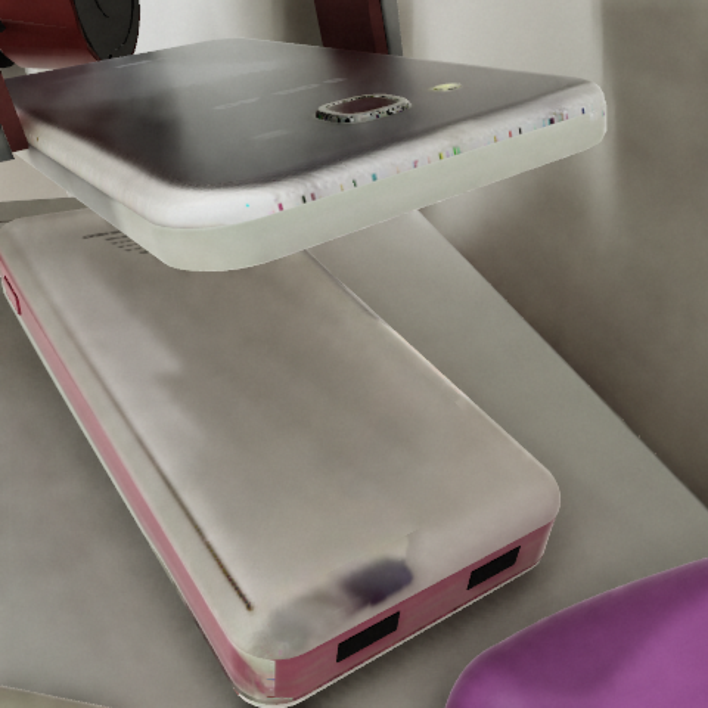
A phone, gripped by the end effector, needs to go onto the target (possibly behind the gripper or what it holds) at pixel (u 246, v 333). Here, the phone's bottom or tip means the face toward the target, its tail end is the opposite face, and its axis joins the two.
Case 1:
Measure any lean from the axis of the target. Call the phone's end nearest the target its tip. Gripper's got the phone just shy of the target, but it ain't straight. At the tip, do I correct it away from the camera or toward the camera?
Away

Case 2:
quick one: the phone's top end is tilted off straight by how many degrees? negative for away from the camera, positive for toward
-10°

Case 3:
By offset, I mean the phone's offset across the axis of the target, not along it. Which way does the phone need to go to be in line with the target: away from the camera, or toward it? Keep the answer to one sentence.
It needs to go toward the camera.

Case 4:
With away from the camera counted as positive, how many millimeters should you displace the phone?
-2.1 mm

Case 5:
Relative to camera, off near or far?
Far

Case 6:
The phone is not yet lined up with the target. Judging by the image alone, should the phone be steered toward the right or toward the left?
Toward the right

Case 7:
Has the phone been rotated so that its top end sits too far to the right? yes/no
no

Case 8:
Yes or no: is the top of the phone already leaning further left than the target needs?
yes

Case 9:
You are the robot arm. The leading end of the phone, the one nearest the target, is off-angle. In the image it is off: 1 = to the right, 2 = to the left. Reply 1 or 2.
1
